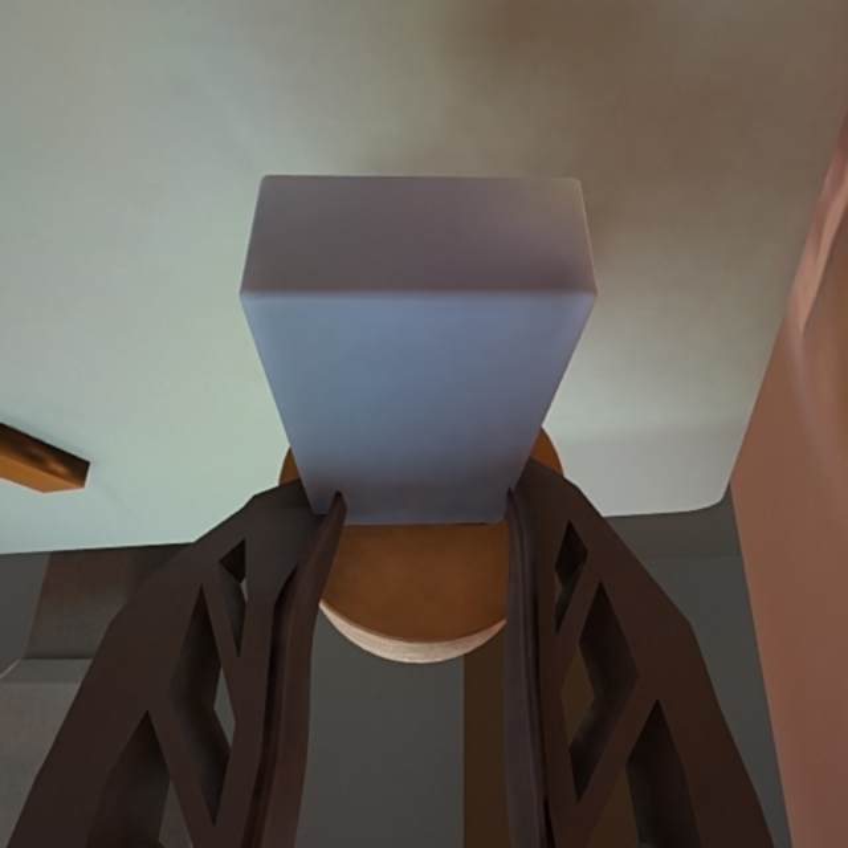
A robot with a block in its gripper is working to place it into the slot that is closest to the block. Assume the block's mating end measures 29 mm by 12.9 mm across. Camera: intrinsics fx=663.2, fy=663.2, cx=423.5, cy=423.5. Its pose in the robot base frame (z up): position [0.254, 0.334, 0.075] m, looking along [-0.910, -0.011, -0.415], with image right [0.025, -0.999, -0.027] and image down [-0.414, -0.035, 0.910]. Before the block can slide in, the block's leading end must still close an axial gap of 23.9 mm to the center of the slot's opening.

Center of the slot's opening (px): x=423, y=490
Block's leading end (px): x=410, y=490
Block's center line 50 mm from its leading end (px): x=418, y=285
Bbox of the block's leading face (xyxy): [316, 455, 503, 528]
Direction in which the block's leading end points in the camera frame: [-0.03, 0.47, 0.88]
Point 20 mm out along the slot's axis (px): x=425, y=452
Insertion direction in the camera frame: [-0.02, 0.41, 0.91]
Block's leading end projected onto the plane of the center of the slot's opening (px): x=409, y=530
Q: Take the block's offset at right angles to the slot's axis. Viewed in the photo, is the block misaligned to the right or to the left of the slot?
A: Left
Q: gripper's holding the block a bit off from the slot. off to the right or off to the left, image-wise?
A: to the left
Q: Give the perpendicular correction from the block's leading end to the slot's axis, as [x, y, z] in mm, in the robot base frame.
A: [0.0, -2.4, -8.2]
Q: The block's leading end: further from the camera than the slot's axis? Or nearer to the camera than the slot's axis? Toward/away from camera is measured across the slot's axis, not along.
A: Nearer
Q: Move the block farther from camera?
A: Yes
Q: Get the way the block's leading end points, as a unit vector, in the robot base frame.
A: [-1.00, 0.01, 0.06]
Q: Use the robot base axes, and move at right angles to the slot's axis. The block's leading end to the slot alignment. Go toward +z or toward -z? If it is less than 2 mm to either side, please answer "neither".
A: -z
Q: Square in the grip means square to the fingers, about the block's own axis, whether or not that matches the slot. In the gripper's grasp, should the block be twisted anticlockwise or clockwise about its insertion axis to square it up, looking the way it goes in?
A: Clockwise
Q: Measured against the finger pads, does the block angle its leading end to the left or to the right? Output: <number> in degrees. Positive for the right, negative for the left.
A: -1
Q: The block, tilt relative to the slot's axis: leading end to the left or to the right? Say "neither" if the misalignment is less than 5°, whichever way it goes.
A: neither
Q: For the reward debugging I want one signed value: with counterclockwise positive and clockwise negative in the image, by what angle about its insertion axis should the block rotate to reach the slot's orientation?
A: -2°
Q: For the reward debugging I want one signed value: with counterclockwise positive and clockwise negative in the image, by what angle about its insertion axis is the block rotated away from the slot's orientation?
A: 2°
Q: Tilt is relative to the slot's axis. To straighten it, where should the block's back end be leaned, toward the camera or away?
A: It should be leaned toward the camera.
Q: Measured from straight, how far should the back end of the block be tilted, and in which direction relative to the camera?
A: 4°, toward the camera
